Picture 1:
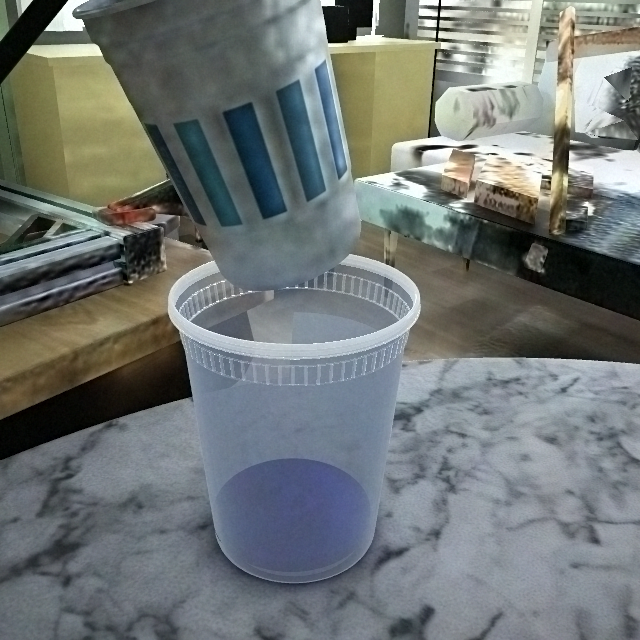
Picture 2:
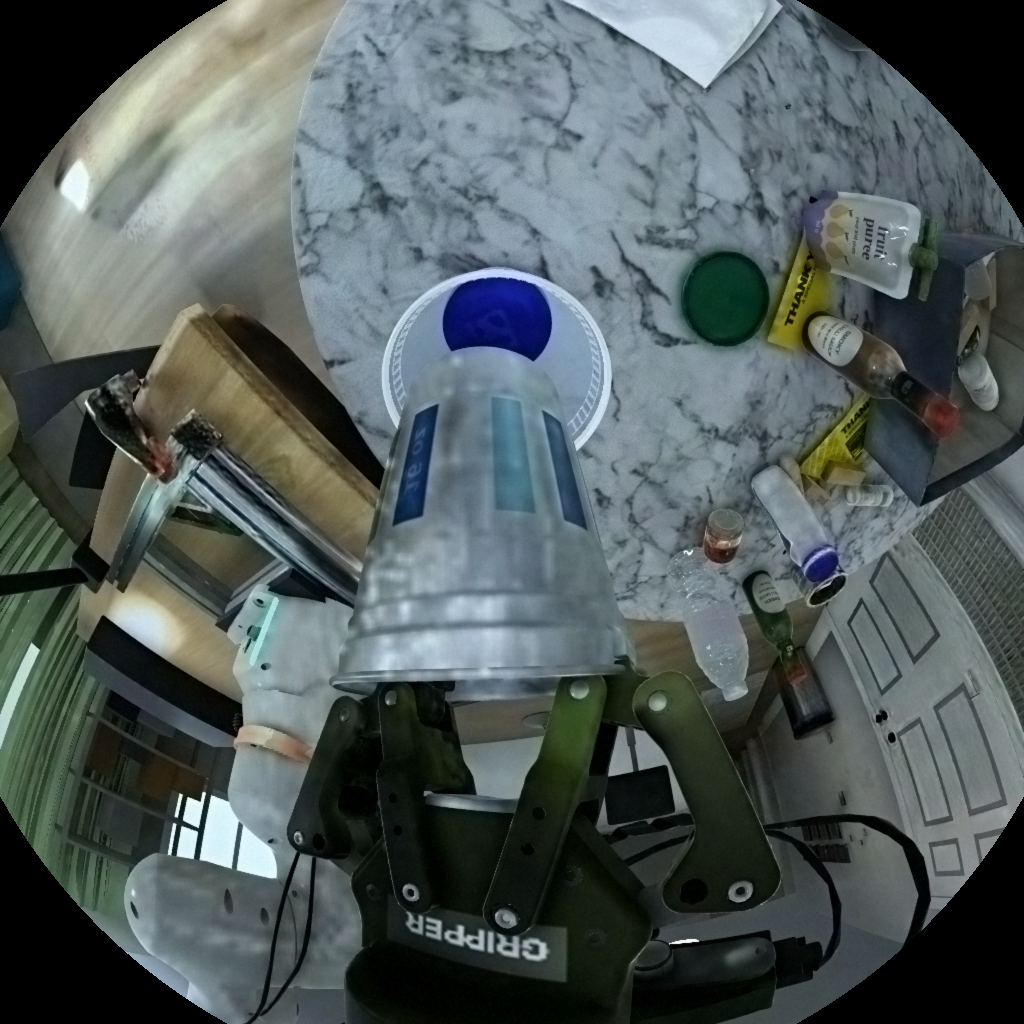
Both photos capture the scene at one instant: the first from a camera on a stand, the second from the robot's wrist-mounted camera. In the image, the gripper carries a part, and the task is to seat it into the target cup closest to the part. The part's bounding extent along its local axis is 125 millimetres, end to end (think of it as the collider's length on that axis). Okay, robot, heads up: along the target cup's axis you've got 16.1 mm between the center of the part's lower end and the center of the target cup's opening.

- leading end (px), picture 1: (292, 253)
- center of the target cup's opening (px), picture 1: (294, 290)
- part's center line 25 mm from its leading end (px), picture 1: (275, 205)
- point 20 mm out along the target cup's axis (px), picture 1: (294, 249)
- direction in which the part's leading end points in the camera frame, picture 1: [0.27, 0.81, 0.51]
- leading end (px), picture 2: (483, 401)
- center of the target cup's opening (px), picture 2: (496, 388)
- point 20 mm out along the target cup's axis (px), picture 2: (496, 405)
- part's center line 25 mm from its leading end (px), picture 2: (483, 442)
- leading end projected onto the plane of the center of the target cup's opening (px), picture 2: (484, 387)
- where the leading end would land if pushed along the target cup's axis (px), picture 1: (292, 285)
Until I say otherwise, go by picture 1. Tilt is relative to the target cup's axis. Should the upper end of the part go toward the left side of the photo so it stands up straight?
No
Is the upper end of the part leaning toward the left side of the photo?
Yes
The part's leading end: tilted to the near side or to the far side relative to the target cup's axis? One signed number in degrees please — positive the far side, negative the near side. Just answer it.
7
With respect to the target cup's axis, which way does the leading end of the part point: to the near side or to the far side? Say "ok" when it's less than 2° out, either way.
far side
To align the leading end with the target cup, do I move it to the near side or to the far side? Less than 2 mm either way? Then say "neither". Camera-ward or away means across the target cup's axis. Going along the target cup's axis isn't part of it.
near side
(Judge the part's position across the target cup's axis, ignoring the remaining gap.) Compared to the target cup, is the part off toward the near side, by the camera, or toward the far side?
Toward the far side, 6 mm.
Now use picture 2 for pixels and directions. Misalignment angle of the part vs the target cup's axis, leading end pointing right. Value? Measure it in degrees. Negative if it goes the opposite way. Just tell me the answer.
-3
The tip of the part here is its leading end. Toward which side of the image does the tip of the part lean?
Left
